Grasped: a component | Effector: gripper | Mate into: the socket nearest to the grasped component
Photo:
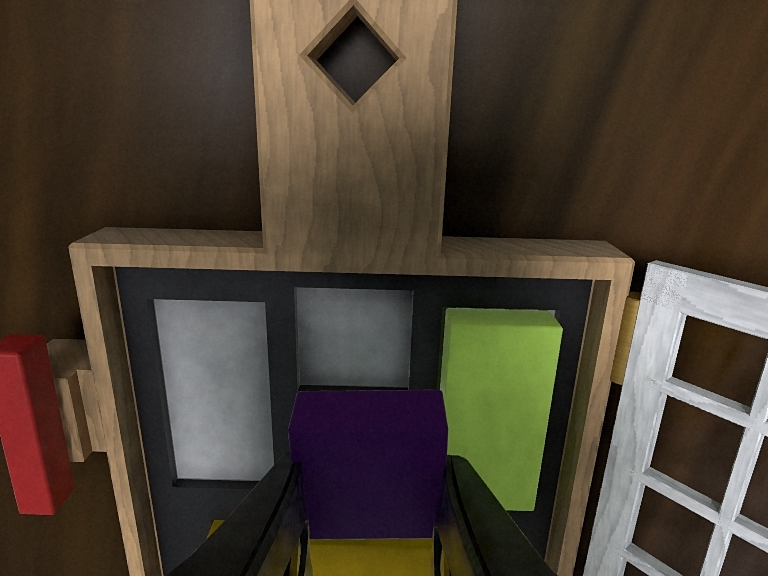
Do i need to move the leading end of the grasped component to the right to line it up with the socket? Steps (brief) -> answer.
Leading end at [371, 444], socket at [353, 342]
Gap along the axis ≈ 35.2 mm
Pushed straight in, it lands at [375, 360]
Its miss has a component of 23.5 px to the right
Scale that way ≈ 3.87 px/mm
Offset = 23.5 / 3.87 = 6.1 mm
=> no
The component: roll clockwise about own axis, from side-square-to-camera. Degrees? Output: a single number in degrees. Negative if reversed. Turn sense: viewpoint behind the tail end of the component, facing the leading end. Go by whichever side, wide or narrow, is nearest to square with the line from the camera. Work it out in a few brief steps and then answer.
Across its leading end, its midline runs from [302, 445] to [440, 443]
Square to the camera, that would run from [302, 442] to [440, 446]
So it's rolled about 3° anticlockwise
=> -3
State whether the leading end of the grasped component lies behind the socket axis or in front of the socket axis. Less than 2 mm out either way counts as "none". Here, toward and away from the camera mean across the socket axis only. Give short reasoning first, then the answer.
Leading end at [371, 444], socket at [353, 342]
Gap along the axis ≈ 35.2 mm
Pushed straight in, it lands at [375, 360]
Its miss has a component of 15.3 px away from the viewer
Scale that way ≈ 3.47 px/mm
Offset = 15.3 / 3.47 = 4.4 mm
=> behind
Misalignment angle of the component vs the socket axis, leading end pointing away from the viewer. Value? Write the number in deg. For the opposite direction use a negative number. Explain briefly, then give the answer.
If it were straight, the component would be seen about 37° from end-on
It's seen about 43° from end-on
Its tail end leans 43 - 37 = 6° away from the viewer, so its leading end points toward the viewer
=> -6
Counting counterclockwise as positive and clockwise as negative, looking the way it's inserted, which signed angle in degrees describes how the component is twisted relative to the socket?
2°
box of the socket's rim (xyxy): [293, 286, 414, 394]
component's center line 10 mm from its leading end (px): [370, 483]
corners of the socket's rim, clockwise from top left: [293, 286], [414, 290], [409, 394], [297, 391]
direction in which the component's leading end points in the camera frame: [0.00, -0.44, 0.90]
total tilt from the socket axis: 6°
